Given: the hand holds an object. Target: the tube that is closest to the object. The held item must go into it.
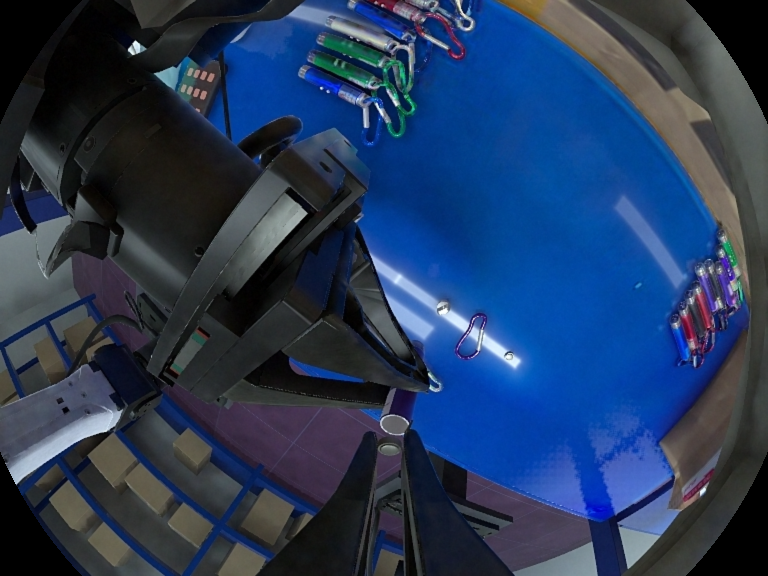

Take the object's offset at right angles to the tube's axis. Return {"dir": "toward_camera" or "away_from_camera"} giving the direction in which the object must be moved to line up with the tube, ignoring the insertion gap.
{"dir": "away_from_camera"}
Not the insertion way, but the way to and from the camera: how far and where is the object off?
2 mm too close to the camera
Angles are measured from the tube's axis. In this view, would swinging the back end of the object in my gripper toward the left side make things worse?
No
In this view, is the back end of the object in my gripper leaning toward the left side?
No
